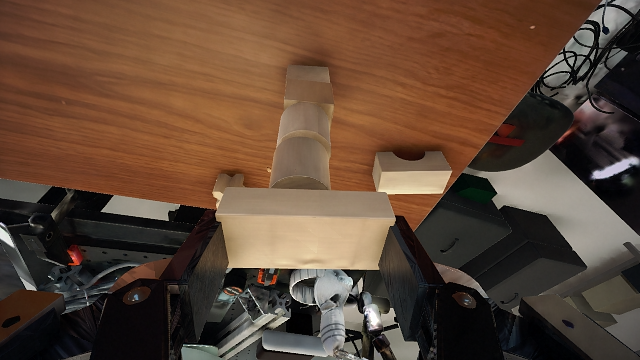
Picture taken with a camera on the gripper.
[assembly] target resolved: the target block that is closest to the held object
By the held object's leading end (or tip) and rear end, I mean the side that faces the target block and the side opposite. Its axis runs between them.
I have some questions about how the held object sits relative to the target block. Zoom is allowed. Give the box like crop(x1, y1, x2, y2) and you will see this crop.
crop(160, 70, 420, 330)
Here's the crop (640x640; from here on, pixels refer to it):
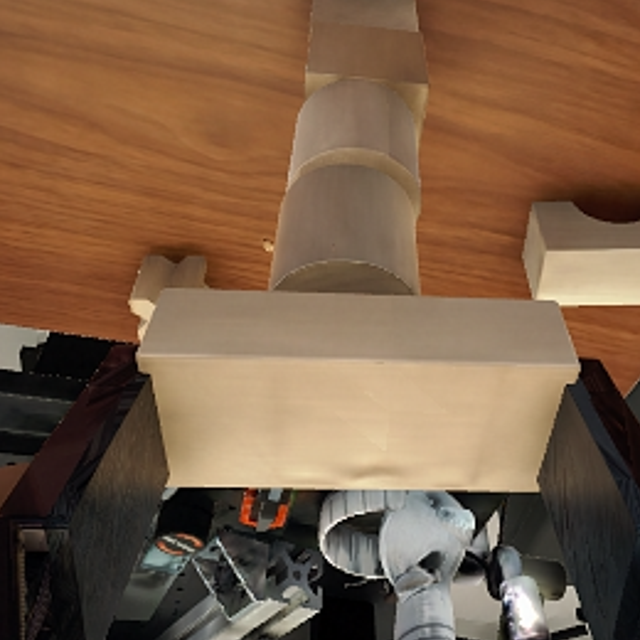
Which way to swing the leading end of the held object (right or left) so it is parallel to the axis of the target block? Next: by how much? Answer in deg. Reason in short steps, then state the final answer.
Leading end at (360, 360)
10 mm back along its center line: (359, 406)
If it were straight, that would be at (359, 410)
The difference has a component of 0.1 px left
At about 6.55 px/mm, that's 0.1 / 6.55 = 0.0 mm
Its rear end leans asin(0.0 / 10) = 0° that way
So: 0 degrees
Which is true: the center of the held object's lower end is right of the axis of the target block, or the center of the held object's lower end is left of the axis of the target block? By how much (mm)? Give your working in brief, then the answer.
Leading end at (360, 360), target block at (344, 319)
Gap along the axis ≈ 13.2 mm
Pushed straight on, it lands at (360, 302)
Its miss has a component of 15.7 px right
Scale that way ≈ 5.56 px/mm
Offset = 15.7 / 5.56 = 2.8 mm
So: Right, 2.8 mm
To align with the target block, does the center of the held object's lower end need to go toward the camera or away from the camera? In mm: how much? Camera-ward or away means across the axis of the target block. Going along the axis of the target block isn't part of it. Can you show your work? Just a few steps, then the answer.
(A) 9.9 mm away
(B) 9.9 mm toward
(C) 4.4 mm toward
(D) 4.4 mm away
Leading end at (360, 360), target block at (344, 319)
Gap along the axis ≈ 13.2 mm
Pushed straight on, it lands at (360, 302)
Its miss has a component of 16.9 px toward the camera
Scale that way ≈ 3.84 px/mm
Offset = 16.9 / 3.84 = 4.4 mm
So: D
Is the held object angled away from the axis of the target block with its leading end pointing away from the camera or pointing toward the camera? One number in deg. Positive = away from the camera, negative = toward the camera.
6
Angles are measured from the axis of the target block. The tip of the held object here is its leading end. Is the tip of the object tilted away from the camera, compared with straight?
Yes
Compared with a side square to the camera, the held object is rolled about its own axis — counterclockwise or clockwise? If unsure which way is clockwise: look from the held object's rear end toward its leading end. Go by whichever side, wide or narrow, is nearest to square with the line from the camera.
Clockwise
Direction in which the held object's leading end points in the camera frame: [-0.03, -0.60, 0.80]
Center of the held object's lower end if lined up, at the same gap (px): (342, 376)
